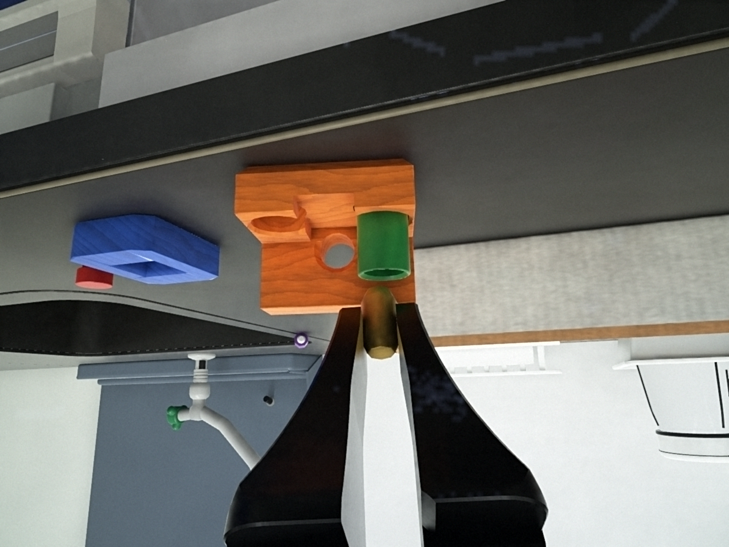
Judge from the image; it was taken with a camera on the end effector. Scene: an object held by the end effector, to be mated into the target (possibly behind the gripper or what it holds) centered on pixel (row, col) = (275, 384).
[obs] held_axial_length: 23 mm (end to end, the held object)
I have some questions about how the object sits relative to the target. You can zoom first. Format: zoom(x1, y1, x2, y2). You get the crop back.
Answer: zoom(290, 220, 440, 370)
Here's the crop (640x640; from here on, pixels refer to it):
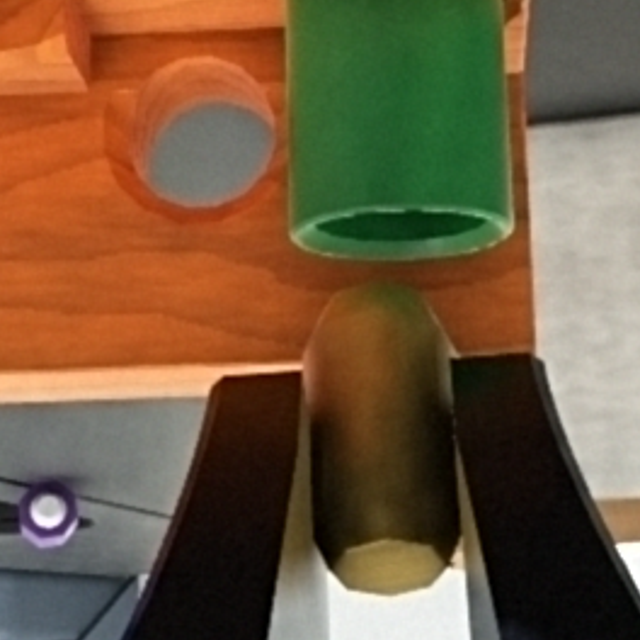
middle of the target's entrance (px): (401, 235)
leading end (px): (376, 311)
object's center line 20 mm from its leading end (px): (387, 534)
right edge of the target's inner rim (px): (497, 232)
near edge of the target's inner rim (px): (401, 212)
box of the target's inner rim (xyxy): [306, 212, 494, 256]
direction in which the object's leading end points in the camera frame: [-0.02, -0.79, 0.61]
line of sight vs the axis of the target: 77°
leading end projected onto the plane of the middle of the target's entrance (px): (373, 231)
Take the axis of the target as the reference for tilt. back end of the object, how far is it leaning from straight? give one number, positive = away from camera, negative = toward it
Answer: -24°
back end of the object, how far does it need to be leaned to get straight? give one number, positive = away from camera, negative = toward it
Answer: +24°
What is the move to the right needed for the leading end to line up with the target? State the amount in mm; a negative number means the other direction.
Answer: 2.2
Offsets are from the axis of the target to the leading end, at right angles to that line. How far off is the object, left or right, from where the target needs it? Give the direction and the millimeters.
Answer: 2.2 mm left
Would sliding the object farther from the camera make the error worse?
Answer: No
